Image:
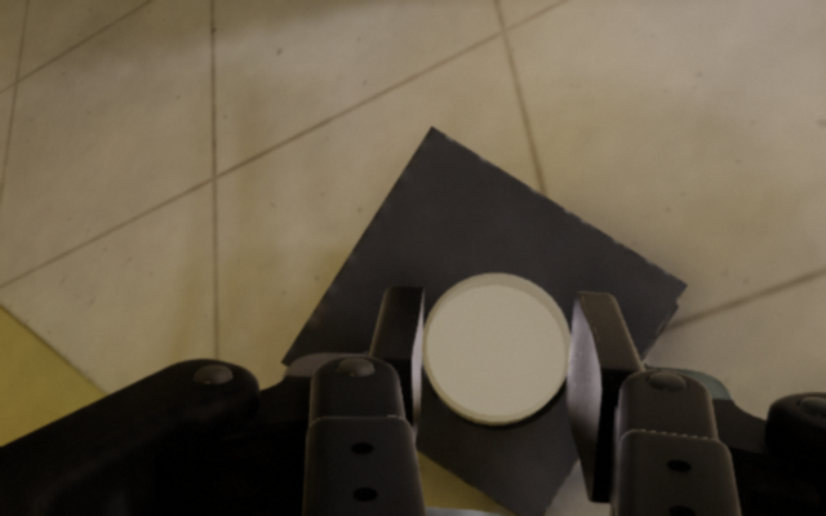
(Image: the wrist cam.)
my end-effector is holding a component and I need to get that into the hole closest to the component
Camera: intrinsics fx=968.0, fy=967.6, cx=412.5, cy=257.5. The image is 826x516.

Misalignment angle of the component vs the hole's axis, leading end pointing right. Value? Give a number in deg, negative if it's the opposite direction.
+1

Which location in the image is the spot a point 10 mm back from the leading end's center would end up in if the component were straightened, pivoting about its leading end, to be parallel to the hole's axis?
(496, 356)

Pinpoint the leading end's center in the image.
(494, 354)

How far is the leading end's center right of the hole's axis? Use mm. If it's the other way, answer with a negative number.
-0.8

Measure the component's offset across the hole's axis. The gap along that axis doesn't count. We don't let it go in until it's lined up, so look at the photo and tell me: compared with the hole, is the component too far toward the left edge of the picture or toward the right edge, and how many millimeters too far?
Toward the left edge, 0.8 mm

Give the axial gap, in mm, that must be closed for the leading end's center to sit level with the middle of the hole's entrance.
Can't tell exactly when looking along the axis: about 0 to 20 mm. A side view would settle it.

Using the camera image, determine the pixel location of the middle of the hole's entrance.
(497, 353)

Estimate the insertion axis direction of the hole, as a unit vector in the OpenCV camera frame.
[0.04, 0.07, 1.00]

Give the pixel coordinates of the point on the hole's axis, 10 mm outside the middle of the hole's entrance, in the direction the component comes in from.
(499, 355)

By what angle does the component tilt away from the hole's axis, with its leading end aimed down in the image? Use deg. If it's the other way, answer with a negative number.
+9

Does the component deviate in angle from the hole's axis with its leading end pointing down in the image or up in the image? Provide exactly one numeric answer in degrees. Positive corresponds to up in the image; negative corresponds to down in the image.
-9

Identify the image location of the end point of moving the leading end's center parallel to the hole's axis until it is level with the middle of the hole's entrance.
(493, 353)

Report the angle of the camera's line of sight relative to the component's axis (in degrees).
7
